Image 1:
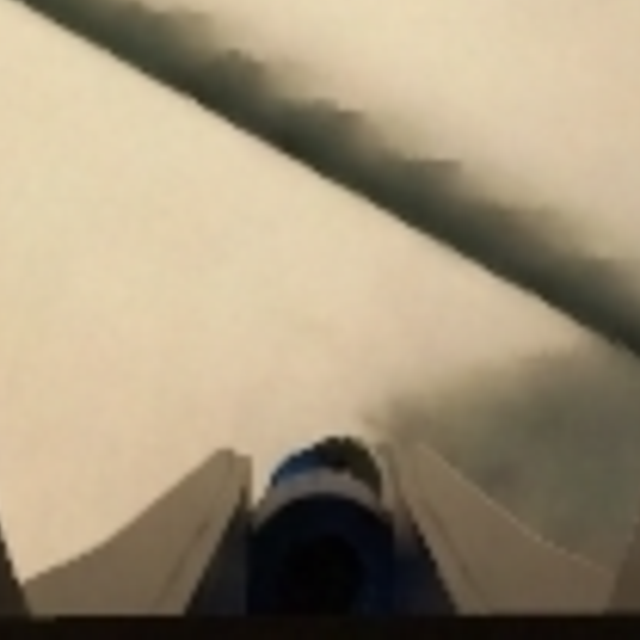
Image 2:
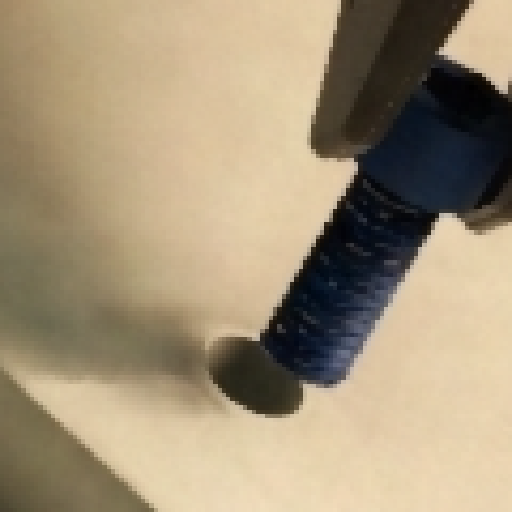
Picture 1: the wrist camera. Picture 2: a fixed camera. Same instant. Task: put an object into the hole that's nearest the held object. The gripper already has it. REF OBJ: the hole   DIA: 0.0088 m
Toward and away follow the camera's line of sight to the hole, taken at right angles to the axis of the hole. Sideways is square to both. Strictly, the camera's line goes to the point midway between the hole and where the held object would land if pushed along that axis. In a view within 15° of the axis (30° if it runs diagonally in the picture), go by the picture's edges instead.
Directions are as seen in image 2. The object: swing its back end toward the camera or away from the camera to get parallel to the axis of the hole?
toward
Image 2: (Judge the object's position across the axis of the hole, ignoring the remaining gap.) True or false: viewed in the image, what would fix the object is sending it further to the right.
False
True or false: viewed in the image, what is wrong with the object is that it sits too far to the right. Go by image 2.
True
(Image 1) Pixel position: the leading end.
[311, 497]
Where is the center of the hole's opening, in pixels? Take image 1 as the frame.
[340, 494]
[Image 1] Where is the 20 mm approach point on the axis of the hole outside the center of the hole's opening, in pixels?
[347, 500]
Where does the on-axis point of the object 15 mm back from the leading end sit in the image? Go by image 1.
[317, 542]
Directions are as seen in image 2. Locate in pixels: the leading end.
[300, 360]
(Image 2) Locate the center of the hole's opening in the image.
[254, 375]
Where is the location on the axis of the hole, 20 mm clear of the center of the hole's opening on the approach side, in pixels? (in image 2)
[366, 210]
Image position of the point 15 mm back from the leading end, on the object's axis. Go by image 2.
[384, 217]
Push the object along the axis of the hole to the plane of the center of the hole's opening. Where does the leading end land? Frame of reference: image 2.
[282, 386]
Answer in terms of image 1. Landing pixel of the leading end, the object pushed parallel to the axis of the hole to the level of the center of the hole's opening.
[310, 496]
